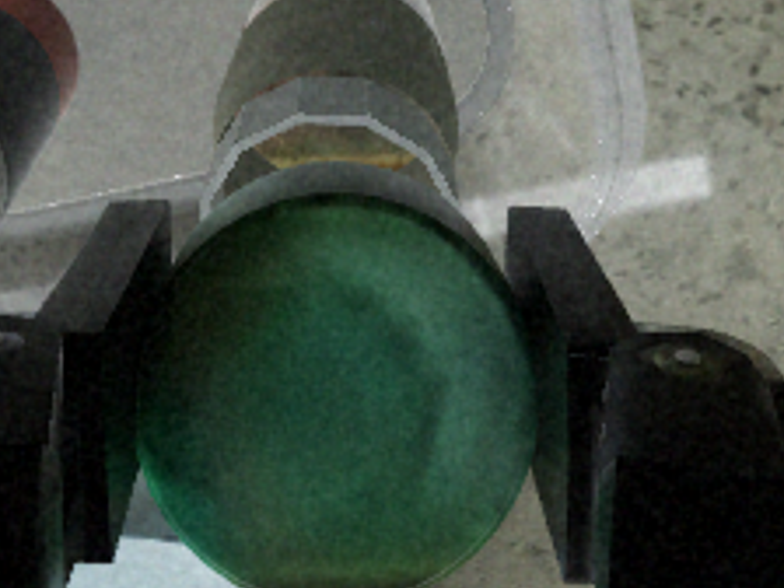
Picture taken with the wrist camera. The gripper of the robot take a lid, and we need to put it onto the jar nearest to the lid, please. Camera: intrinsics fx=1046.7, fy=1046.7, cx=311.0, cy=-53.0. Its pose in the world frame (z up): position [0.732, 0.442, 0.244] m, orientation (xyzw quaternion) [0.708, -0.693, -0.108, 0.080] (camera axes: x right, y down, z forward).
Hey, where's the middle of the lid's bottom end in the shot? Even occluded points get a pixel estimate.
(333, 342)

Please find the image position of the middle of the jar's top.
(328, 233)

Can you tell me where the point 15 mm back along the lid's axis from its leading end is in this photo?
(332, 398)

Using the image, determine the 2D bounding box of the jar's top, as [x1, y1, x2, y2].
[199, 113, 460, 346]

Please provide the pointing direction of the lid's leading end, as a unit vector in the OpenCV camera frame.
[0.03, 0.00, 1.00]

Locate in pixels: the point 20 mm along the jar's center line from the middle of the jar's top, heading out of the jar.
(324, 321)

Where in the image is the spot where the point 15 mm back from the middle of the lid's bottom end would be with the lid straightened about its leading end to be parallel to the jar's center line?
(329, 436)

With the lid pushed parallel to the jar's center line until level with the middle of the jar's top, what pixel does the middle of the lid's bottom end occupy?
(337, 227)

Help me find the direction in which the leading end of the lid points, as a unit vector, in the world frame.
[-0.27, 0.01, -0.96]

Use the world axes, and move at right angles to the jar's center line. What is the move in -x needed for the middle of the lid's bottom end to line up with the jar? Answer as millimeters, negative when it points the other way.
+1

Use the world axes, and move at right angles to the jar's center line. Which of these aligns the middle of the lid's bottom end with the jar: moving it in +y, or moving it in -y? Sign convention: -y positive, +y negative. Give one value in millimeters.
-1

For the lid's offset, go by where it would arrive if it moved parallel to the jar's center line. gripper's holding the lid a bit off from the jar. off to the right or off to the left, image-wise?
to the right

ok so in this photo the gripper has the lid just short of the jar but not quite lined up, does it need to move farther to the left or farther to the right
farther to the left

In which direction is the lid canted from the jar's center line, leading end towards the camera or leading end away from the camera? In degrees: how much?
Away, 15°

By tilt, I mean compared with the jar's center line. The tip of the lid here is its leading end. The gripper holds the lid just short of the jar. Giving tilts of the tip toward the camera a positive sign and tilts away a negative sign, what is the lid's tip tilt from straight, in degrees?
-15°

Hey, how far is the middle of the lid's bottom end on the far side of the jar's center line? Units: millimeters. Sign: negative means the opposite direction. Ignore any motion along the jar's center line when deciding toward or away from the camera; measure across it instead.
-1

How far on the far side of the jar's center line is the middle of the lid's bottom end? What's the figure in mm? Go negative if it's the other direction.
-1

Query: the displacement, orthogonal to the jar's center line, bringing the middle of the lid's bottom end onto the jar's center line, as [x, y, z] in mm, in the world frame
[-1.0, 1.1, 0.0]
